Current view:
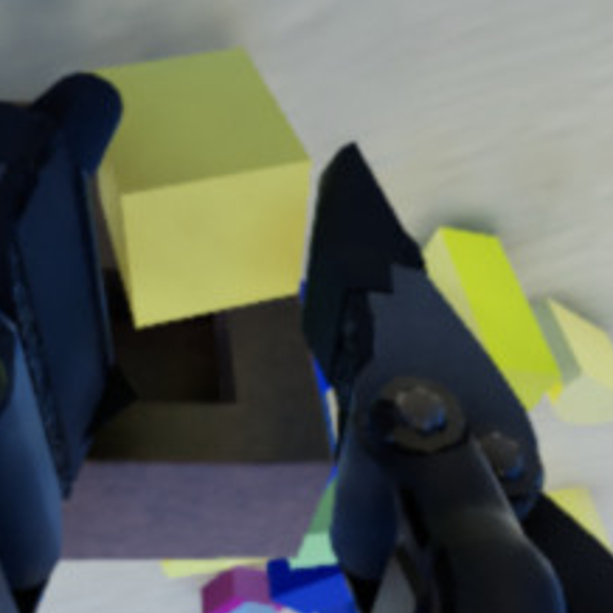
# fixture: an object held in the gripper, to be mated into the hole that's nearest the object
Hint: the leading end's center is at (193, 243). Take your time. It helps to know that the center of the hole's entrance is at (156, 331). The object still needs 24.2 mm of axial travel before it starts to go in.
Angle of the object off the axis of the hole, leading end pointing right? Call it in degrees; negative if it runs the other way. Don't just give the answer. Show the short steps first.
Leading end at (193, 243)
20 mm back along its center line: (191, 154)
If it were straight, that would be at (206, 154)
The difference has a component of 14.7 px left
At about 6.28 px/mm, that's 14.7 / 6.28 = 2.3 mm
Its back end leans asin(2.3 / 20) = 7° that way, so its leading end points right
=> 7
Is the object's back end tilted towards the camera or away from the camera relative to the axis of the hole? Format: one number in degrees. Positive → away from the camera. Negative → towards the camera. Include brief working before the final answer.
If it were straight, the object would be seen about 46° from end-on
It's seen about 45° from end-on
Its back end leans 46 - 45 = 1° towards the camera, so its leading end points away from the camera
=> -1
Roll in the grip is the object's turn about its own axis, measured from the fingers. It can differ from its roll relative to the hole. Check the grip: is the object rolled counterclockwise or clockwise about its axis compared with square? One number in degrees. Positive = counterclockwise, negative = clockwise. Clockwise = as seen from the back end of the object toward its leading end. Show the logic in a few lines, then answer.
Across its leading end, its midline runs from (116, 258) to (267, 228)
Square in the fingers, that would run from (115, 242) to (271, 243)
So it's rolled about 17° counterclockwise
=> 17
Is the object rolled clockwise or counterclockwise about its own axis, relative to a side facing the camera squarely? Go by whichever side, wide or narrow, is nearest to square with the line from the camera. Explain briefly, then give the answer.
Across its leading end, its midline runs from (116, 258) to (267, 228)
Square to the camera, that would run from (115, 245) to (271, 241)
So it's rolled about 14° counterclockwise
=> Counterclockwise
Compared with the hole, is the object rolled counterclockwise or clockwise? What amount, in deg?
12 degrees counterclockwise
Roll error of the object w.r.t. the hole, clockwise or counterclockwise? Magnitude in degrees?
12 degrees counterclockwise
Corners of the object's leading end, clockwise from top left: (100, 199), (240, 173), (298, 292), (136, 328)
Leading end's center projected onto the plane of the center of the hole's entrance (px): (181, 330)
